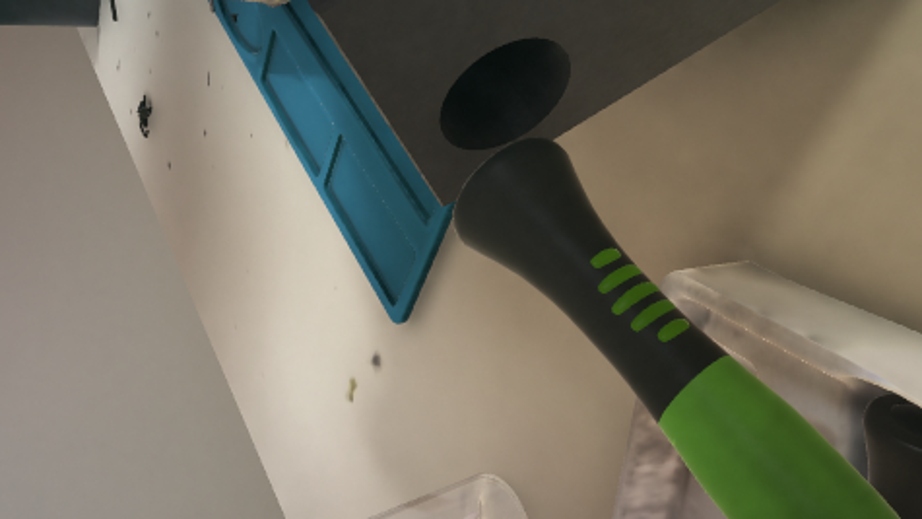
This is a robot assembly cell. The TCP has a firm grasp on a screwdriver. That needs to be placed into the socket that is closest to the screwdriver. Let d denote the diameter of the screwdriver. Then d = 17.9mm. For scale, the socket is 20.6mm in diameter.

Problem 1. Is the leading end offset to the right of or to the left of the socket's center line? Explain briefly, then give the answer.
Leading end at (500, 181), socket at (507, 96)
Gap along the axis ≈ 10.7 mm
Pushed straight in, it lands at (464, 127)
Its miss has a component of 52.8 px left
Scale that way ≈ 7.22 px/mm
Offset = 52.8 / 7.22 = 7.3 mm
Answer: Left
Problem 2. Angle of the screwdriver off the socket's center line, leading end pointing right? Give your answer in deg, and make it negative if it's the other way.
-8
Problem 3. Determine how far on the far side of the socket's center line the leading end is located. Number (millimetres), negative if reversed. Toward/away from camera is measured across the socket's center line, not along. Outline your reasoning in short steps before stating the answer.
Leading end at (500, 181), socket at (507, 96)
Gap along the axis ≈ 10.7 mm
Pushed straight in, it lands at (464, 127)
Its miss has a component of 0.8 px to the far side
Scale that way ≈ 4.25 px/mm
Offset = 0.8 / 4.25 = 0.2 mm
Answer: 0.2
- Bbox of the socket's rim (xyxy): [440, 37, 570, 150]
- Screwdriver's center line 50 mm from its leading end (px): (778, 481)
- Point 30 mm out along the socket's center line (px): (625, 259)
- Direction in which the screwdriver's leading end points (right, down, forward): [-0.64, -0.63, 0.45]
